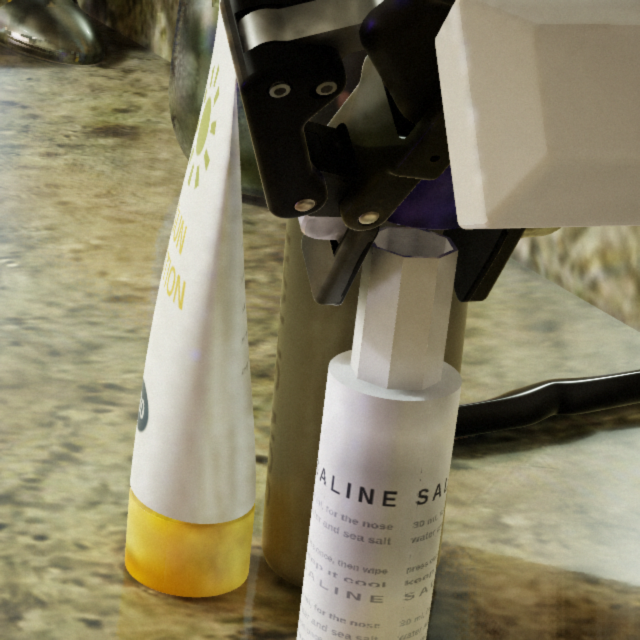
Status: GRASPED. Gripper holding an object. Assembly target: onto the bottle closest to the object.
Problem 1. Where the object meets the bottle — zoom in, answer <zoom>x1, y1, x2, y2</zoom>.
<zoom>310, 110, 520, 320</zoom>
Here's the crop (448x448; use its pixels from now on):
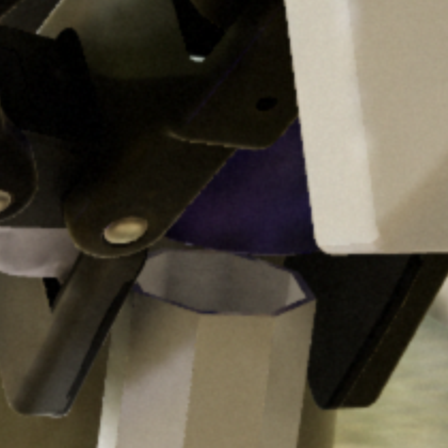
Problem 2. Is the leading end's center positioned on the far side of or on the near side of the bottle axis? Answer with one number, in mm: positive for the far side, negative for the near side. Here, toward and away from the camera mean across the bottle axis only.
1.9
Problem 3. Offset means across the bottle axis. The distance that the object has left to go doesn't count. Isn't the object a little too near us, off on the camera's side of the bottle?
No
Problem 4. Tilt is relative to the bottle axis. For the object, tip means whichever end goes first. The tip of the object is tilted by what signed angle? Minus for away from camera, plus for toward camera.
-4°
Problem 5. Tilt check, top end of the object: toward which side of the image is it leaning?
Right
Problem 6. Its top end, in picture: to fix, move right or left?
left
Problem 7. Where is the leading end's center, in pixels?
[222, 195]
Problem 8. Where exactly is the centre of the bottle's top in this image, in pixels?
[217, 281]
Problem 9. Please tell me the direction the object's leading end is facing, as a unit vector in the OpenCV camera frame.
[-0.15, 0.89, 0.43]
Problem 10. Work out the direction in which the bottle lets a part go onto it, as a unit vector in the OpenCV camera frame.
[-0.11, 0.92, 0.37]
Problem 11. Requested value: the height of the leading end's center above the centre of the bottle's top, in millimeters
10.2 mm
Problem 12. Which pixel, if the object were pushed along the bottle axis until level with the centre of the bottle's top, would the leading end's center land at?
[212, 275]
